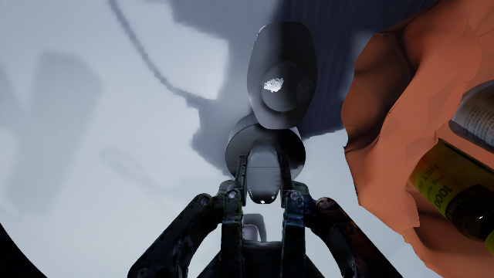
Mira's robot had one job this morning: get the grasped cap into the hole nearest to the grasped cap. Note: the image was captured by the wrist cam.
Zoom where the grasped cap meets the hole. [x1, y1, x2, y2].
[220, 100, 320, 200]
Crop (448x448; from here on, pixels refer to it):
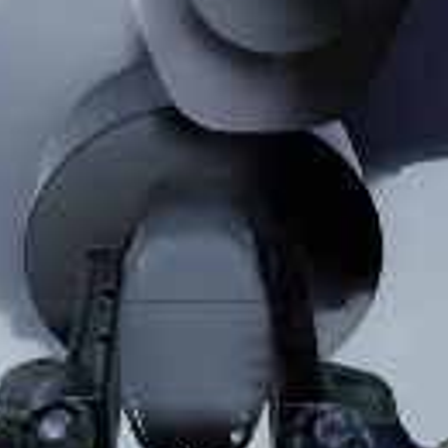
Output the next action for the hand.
Swing the grasped cap's back end 17° farther from the camera, pivoting on its leading end. Shift the grasped cap 0.23 cm right and 0.37 cm closer to the camera. Then push it straight in.
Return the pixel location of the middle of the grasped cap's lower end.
[192, 310]
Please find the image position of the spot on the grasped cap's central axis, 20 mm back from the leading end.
[193, 349]
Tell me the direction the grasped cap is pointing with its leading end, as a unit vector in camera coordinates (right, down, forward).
[0.07, -0.21, 0.98]
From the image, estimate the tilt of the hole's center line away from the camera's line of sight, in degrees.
35°
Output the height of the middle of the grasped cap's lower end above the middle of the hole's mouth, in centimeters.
0.97 cm
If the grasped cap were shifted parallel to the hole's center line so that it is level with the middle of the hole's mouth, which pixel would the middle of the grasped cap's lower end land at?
[191, 282]
